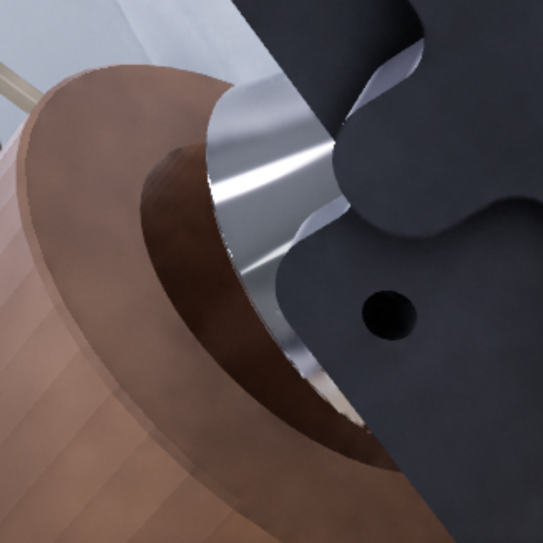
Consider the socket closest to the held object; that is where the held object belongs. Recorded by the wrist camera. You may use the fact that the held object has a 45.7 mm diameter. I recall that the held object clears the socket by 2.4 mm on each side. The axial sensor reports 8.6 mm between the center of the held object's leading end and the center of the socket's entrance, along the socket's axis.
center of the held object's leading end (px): (339, 258)
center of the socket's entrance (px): (321, 295)
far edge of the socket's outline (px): (381, 227)
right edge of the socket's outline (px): (478, 439)
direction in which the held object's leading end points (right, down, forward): [-0.79, 0.51, 0.33]
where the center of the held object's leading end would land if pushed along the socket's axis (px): (294, 307)
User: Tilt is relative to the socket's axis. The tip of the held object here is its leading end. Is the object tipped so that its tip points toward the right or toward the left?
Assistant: Its tip points toward the left.
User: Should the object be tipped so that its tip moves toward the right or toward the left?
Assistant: Its tip should move toward the right.
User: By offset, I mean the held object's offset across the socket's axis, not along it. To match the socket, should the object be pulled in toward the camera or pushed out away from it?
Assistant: Pushed out
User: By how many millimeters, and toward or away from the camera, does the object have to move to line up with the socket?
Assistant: 6.3 mm away from the camera.
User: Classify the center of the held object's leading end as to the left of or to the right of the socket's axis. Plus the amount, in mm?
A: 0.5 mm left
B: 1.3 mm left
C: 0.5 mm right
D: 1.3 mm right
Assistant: B
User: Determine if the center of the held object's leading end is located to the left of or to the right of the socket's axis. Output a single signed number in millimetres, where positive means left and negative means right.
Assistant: +1.3
